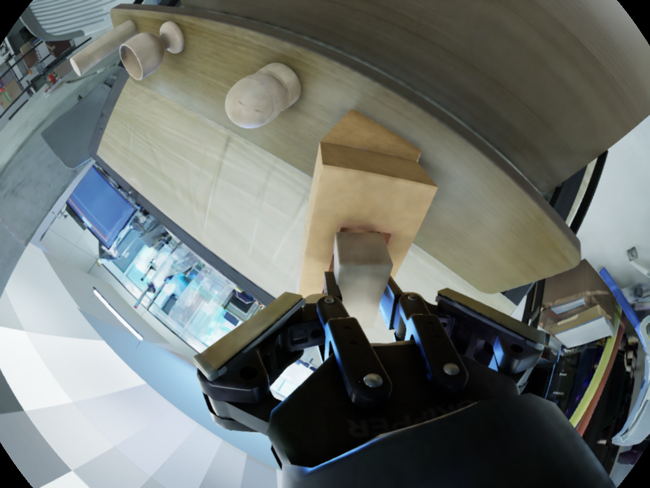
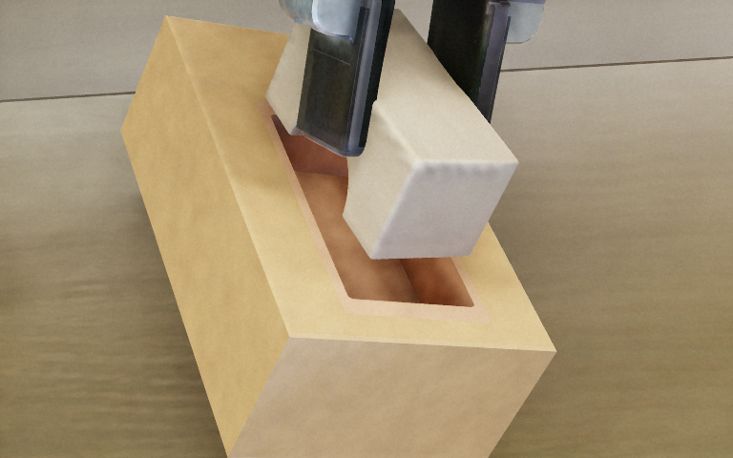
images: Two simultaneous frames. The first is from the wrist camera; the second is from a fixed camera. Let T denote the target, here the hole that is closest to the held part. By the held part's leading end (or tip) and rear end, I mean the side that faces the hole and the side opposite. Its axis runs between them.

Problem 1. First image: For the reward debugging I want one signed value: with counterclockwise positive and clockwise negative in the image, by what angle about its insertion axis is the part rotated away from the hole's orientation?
8°
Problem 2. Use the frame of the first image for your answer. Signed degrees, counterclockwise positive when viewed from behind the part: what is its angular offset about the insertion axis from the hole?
+8
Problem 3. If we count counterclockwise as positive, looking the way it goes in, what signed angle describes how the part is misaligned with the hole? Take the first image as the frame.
8°
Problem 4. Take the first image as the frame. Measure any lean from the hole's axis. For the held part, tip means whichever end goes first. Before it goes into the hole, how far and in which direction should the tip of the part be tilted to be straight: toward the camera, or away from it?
2° toward the camera
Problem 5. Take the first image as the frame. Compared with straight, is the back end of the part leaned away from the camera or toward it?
Toward the camera
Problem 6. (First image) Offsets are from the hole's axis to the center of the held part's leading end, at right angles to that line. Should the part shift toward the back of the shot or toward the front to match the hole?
Toward the back
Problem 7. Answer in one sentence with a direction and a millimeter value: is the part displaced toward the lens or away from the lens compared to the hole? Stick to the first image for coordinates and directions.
It is displaced 5 mm toward the lens.
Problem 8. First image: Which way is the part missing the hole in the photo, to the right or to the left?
It's missing it to the left.
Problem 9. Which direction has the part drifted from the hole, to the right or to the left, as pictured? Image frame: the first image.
It has drifted to the left.
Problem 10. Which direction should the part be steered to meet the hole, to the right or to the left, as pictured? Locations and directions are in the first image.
It should be steered to the right.
